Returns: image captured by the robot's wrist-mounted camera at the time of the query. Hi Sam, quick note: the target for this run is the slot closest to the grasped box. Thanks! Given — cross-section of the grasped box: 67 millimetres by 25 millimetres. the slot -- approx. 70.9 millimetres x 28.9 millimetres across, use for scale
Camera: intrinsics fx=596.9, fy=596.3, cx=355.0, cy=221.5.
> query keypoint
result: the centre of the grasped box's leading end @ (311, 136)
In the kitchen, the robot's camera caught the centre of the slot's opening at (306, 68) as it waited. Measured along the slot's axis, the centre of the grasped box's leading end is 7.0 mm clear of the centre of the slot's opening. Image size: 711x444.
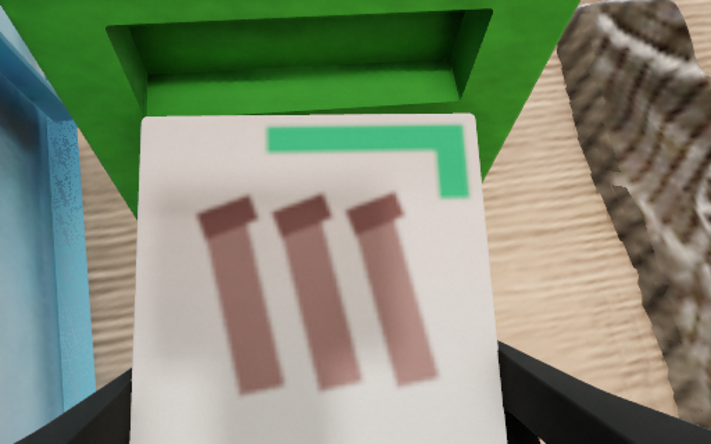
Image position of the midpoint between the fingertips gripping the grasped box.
(319, 379)
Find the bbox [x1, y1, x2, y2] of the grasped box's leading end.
[140, 111, 476, 157]
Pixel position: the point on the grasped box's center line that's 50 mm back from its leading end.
(319, 369)
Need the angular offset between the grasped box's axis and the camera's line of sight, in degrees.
69°
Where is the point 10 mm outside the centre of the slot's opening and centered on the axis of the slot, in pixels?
(311, 109)
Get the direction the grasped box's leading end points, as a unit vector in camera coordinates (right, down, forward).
[-0.05, -0.97, 0.23]
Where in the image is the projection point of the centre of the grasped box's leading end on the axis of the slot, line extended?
(309, 96)
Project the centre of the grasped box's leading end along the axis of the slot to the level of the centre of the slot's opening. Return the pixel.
(308, 109)
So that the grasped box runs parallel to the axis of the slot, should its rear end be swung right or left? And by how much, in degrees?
right, 4°
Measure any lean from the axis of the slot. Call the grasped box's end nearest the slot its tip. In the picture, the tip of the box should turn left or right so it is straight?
left
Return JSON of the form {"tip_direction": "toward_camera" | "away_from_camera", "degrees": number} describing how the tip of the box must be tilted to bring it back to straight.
{"tip_direction": "away_from_camera", "degrees": 11}
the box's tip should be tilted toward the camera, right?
no
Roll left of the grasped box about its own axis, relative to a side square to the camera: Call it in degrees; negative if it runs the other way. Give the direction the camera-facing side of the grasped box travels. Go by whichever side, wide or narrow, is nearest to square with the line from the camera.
-1
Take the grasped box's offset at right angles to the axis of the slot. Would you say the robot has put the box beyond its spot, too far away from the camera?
Yes
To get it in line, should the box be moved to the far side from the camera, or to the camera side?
To the camera side, 14.3 mm.
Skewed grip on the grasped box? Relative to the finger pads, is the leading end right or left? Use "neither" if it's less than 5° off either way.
neither
